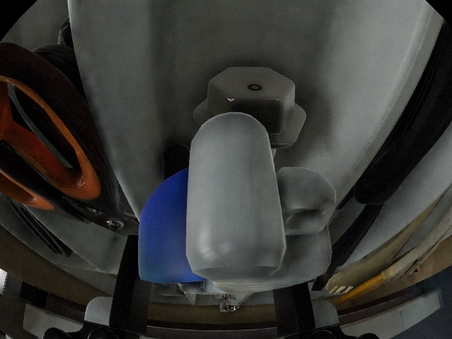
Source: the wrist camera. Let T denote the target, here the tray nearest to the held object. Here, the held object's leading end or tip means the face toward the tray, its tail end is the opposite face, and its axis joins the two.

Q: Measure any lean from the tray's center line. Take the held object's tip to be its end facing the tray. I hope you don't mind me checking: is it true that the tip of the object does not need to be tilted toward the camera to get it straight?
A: Yes

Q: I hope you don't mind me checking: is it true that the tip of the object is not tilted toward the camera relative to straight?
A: No

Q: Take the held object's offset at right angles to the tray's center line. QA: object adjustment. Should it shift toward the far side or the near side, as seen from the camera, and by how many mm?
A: Near side, 3 mm

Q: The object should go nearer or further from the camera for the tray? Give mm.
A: Nearer, 3 mm.

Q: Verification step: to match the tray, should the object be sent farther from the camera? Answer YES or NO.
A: NO

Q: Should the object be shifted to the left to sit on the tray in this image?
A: No

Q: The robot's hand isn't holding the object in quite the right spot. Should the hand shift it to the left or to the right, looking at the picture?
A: It should shift it to the right.
